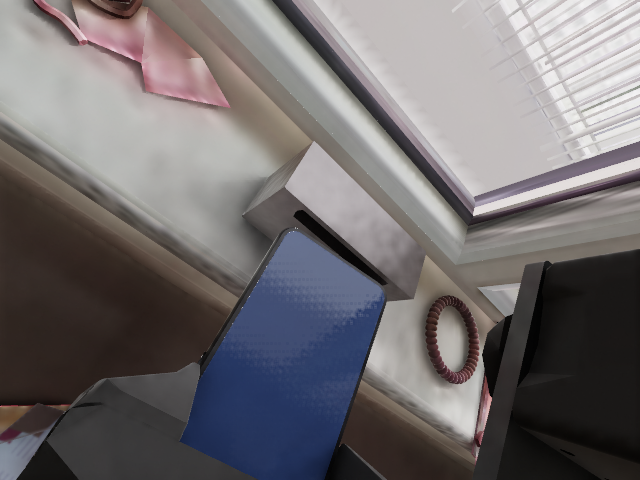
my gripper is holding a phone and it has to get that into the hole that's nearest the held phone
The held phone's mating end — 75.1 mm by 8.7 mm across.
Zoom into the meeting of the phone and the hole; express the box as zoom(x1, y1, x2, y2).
zoom(110, 90, 500, 480)
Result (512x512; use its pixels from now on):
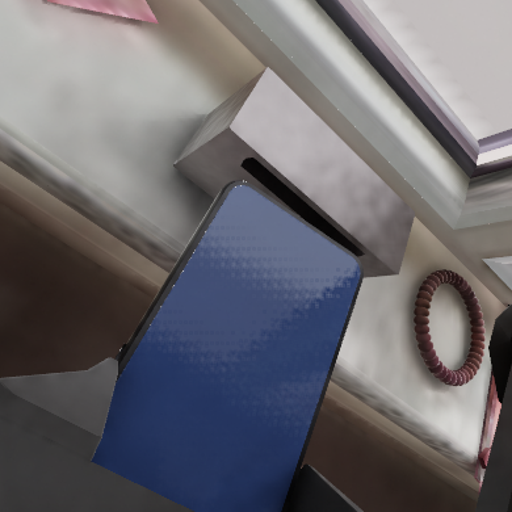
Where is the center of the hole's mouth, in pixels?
(305, 211)
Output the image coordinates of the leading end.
(301, 221)
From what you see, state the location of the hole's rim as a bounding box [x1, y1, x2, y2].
[241, 157, 361, 256]
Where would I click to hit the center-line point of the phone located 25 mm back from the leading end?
(279, 268)
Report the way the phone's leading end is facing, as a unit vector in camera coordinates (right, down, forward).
[0.39, -0.76, 0.52]
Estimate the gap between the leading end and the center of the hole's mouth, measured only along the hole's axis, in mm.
9.4
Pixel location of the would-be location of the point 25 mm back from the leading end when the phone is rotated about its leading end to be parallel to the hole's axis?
(280, 269)
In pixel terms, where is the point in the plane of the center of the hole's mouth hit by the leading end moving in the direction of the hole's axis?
(308, 204)
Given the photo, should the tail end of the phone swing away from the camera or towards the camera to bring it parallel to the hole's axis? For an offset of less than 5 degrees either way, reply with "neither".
neither
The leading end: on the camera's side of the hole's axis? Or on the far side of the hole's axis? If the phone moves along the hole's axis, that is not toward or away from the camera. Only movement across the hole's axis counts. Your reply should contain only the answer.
Camera's side
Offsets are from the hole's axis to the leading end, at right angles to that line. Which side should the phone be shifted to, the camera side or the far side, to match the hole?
The far side, 6.9 mm.
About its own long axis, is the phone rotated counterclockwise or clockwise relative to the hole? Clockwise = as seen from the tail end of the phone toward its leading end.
Counterclockwise
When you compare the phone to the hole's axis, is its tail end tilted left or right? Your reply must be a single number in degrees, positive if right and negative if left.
-1
